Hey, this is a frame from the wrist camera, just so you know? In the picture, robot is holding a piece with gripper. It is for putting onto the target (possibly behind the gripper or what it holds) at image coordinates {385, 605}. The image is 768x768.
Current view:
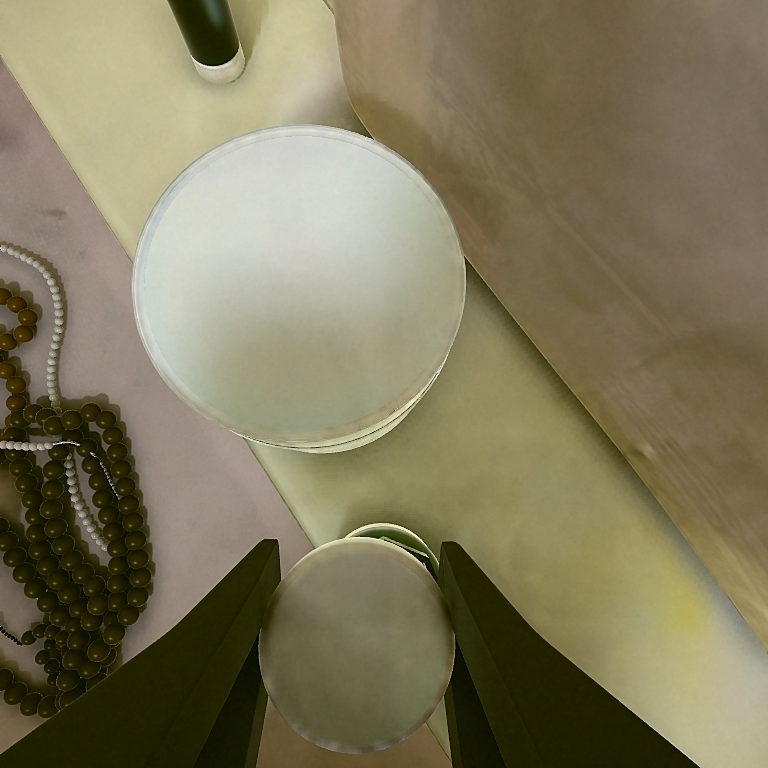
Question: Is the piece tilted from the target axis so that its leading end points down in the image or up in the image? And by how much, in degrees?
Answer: Down, 1°

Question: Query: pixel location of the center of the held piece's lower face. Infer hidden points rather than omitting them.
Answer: [358, 631]

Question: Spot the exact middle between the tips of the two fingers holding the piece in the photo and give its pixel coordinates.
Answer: [359, 564]

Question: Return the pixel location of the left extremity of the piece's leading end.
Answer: [265, 632]

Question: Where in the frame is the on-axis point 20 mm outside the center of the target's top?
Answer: [389, 631]

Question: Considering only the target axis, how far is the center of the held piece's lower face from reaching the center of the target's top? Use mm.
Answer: Hard to tell from nearly end-on: probably 18 to 31 mm. A look from the side would help.

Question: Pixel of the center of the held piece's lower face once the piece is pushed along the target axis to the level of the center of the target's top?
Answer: [359, 603]

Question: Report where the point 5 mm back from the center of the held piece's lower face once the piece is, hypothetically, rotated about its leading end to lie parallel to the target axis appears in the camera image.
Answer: [358, 640]
